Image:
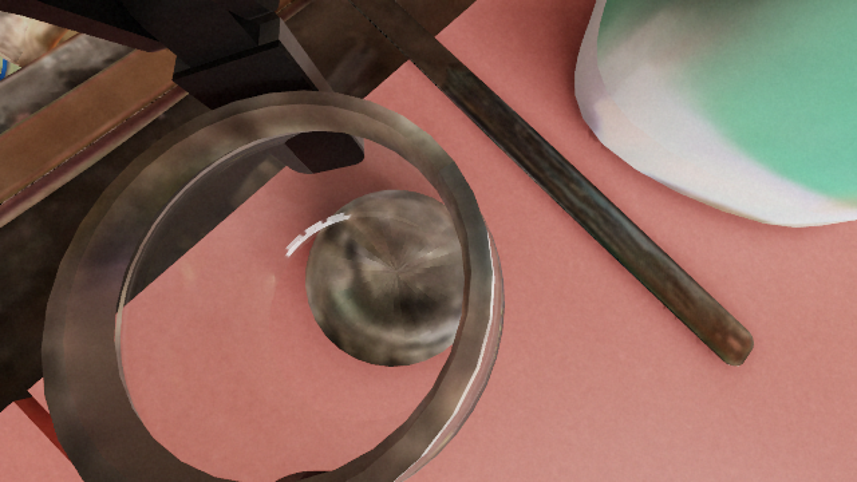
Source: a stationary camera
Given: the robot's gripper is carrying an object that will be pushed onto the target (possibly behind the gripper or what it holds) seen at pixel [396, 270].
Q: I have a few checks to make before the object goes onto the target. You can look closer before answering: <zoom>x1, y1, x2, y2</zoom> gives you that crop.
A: <zoom>180, 182, 480, 482</zoom>
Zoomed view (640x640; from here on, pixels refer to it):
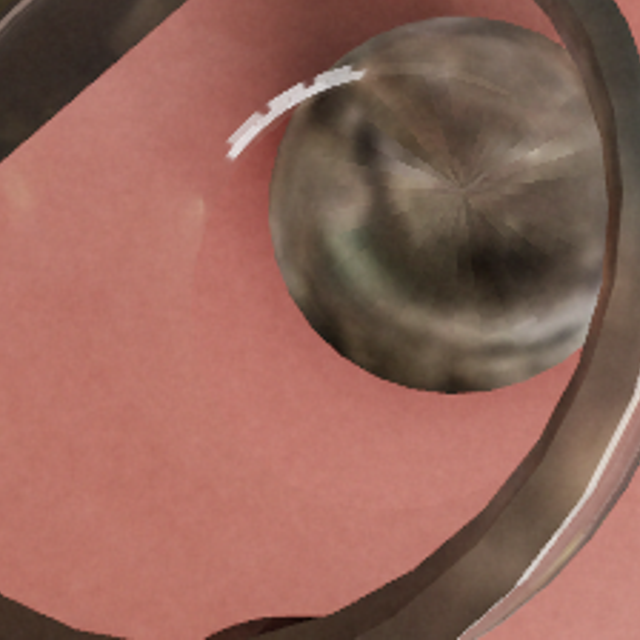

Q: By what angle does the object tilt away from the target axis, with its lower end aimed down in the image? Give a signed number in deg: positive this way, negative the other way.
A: +6

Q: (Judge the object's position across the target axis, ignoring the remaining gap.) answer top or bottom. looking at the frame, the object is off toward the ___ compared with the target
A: bottom

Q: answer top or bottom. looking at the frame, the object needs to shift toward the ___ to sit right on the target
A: top

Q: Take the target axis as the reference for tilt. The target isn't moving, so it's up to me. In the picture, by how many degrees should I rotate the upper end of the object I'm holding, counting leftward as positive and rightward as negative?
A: -7°

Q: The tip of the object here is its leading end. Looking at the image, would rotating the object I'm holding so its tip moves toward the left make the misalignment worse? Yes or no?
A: No

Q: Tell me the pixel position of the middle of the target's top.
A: [464, 189]

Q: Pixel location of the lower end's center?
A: [401, 270]

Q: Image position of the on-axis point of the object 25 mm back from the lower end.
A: [355, 251]

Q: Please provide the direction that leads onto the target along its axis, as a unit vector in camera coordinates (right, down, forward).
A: [-0.09, 0.20, 0.97]

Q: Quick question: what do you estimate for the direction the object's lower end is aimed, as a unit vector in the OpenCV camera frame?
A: [0.04, 0.31, 0.95]

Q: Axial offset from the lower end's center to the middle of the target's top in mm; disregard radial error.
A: Hard to tell when looking along the axis: probably 2 to 14 mm. A side view would settle it.

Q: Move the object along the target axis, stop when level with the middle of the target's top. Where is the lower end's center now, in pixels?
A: [405, 270]

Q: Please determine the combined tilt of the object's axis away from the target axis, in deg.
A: 10
